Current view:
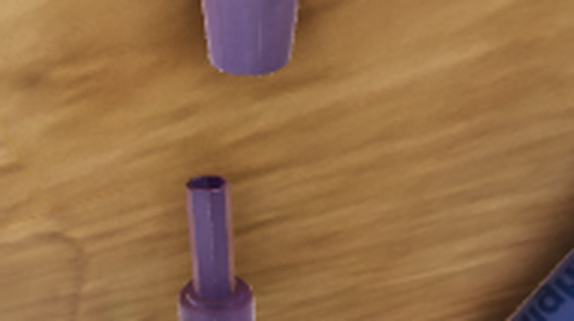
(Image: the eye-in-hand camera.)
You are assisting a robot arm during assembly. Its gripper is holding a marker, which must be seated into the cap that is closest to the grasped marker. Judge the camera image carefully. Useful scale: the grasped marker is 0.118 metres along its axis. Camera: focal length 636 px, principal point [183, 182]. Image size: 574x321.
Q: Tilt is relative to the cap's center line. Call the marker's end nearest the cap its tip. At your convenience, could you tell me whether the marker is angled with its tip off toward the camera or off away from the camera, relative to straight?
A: Away
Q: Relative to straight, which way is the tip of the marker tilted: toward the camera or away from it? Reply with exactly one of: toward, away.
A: away
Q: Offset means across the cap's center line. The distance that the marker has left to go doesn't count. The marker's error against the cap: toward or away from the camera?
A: Toward
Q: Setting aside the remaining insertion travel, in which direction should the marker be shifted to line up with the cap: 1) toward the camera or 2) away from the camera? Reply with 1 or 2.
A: 2
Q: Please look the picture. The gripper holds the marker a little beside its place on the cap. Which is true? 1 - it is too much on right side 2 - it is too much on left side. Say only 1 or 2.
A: 2
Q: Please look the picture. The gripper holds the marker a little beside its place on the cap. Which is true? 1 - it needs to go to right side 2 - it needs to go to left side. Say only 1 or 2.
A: 1
